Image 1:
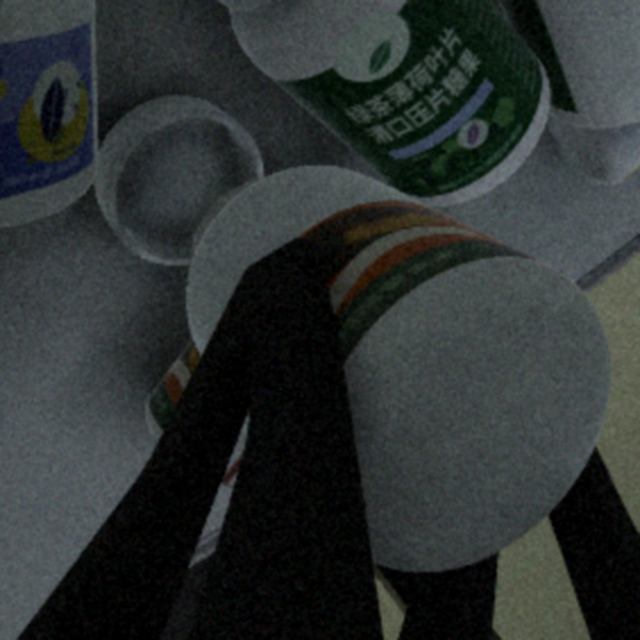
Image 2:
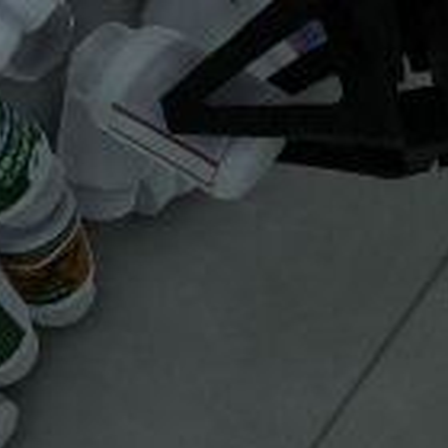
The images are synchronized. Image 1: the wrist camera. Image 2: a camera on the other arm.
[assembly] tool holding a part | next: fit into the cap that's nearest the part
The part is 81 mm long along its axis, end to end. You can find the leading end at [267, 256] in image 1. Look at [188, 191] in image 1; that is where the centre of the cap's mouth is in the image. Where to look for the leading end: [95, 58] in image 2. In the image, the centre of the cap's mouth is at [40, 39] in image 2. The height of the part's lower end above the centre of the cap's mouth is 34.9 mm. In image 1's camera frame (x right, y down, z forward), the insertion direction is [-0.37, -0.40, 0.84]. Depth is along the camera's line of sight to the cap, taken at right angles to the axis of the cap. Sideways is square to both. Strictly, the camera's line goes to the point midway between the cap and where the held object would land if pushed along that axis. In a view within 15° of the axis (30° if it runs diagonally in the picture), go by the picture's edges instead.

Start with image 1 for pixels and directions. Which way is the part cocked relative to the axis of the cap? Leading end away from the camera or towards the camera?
away
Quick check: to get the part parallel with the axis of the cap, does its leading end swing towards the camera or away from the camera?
towards
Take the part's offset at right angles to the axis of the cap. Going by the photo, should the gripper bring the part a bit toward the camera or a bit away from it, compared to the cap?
A bit toward the camera, 3.9 mm.
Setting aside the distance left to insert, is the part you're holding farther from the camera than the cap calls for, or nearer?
Farther
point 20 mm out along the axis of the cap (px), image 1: [219, 225]
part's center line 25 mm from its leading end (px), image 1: [317, 297]
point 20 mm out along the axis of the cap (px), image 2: [75, 50]
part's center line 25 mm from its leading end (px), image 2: [144, 84]
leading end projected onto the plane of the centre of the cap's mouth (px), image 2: [32, 39]
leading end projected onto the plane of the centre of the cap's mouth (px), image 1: [207, 193]
